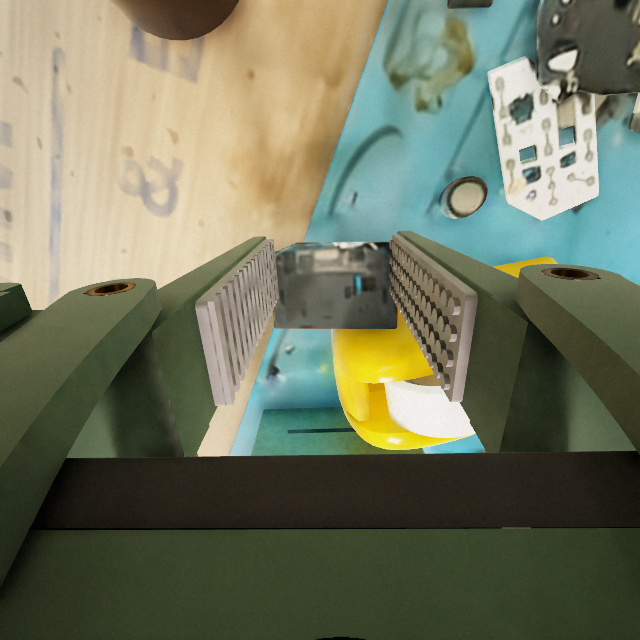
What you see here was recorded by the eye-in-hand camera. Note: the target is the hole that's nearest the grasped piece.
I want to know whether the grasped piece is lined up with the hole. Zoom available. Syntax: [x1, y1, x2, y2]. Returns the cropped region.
[90, 140, 480, 530]
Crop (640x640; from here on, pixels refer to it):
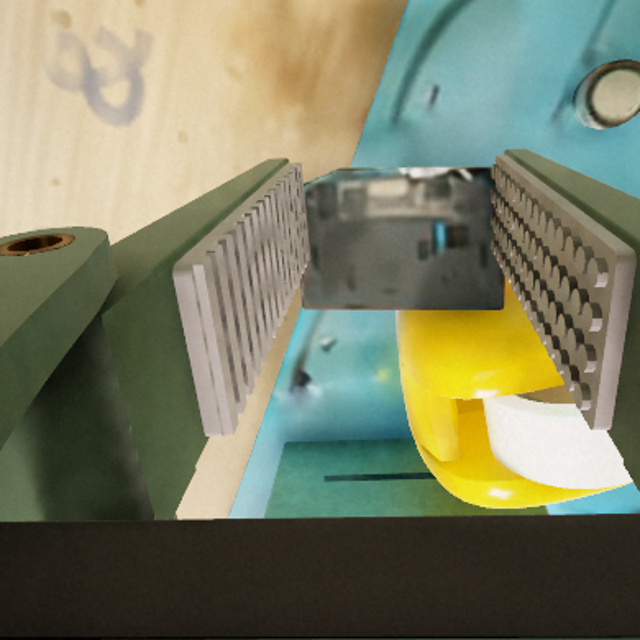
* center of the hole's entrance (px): [405, 476]
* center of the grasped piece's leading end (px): [400, 309]
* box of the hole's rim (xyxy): [322, 470, 488, 481]
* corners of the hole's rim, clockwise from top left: [323, 475], [487, 470], [488, 477], [322, 481]
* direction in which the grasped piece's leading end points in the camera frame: [0.05, 0.96, 0.26]
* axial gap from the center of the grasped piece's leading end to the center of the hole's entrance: 5.9 cm
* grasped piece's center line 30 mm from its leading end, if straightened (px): [396, 182]
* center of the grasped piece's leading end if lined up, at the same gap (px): [399, 291]
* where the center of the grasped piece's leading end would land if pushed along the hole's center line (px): [406, 505]

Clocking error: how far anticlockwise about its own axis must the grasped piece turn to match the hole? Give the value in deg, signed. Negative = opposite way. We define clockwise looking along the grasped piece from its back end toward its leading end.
+7

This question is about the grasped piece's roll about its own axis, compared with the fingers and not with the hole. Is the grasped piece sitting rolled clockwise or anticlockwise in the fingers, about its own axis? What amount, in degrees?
clockwise, 6°

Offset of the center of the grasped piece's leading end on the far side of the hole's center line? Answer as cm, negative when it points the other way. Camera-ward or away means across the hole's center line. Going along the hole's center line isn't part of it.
-1.2

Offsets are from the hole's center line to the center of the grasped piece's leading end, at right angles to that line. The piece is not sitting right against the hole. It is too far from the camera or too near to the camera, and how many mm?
Too near to the camera, by 12 mm.

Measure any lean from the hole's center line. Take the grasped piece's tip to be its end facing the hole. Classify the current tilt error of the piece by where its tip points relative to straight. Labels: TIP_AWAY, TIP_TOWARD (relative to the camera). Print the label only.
TIP_TOWARD

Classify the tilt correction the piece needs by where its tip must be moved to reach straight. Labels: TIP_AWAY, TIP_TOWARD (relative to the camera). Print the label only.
TIP_AWAY
